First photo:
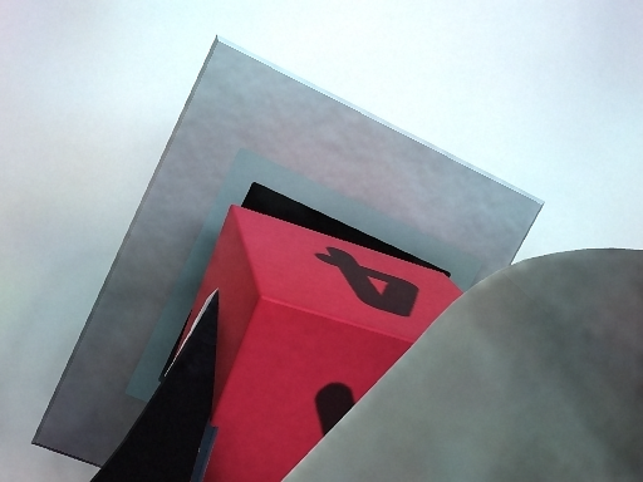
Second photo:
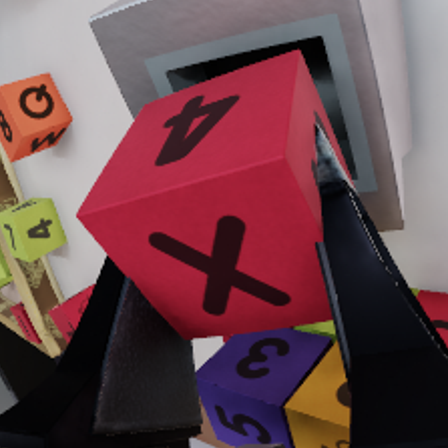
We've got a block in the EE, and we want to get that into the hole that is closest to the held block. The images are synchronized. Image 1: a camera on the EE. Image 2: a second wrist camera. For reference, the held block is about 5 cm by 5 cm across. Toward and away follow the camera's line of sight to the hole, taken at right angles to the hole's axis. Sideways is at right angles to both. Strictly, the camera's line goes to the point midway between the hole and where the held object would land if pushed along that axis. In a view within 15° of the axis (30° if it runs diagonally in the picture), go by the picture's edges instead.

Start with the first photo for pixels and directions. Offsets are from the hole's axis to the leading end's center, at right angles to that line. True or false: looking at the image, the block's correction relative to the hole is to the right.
True
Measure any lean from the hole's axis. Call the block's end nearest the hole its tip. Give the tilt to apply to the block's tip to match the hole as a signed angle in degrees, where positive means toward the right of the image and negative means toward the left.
+2°
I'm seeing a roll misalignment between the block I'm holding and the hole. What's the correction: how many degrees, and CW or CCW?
5° CW
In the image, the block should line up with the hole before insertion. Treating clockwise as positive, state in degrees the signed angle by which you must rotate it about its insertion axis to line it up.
+5°
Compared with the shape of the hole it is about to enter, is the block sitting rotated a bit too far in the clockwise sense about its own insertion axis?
No
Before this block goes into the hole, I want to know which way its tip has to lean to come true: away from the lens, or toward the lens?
Away from the lens
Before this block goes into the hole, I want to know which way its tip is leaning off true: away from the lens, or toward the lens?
Toward the lens
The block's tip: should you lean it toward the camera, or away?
away
